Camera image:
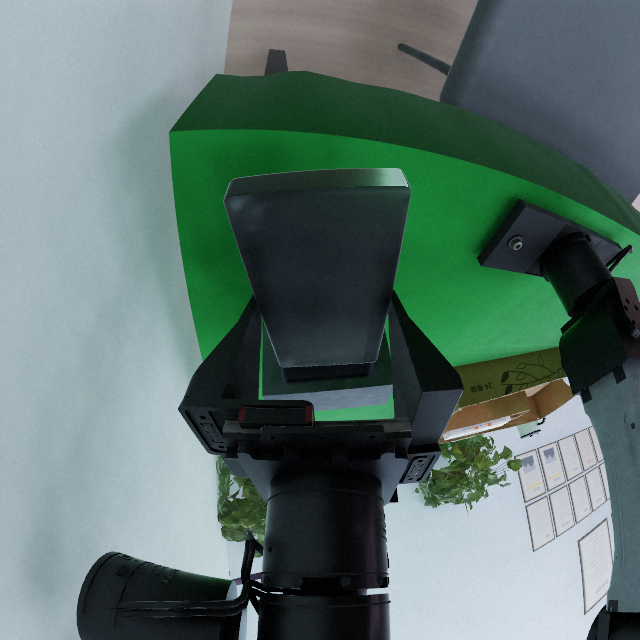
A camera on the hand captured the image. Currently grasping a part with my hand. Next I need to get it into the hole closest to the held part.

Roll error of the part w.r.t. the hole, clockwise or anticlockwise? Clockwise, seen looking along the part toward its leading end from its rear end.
Clockwise

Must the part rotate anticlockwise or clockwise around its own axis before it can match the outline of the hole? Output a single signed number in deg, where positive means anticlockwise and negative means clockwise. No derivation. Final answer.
2

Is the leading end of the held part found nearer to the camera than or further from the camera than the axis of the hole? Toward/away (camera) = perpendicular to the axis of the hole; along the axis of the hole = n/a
Further

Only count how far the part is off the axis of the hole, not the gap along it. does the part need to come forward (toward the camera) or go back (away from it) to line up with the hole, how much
forward, 3 mm

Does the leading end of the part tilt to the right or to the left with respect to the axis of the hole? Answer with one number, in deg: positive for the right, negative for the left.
1
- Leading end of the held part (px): [327, 356]
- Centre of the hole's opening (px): [327, 369]
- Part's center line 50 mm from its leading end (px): [325, 323]
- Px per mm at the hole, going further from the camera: 1.1
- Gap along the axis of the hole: 18 mm
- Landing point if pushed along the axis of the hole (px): [328, 365]
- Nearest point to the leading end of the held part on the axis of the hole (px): [327, 360]
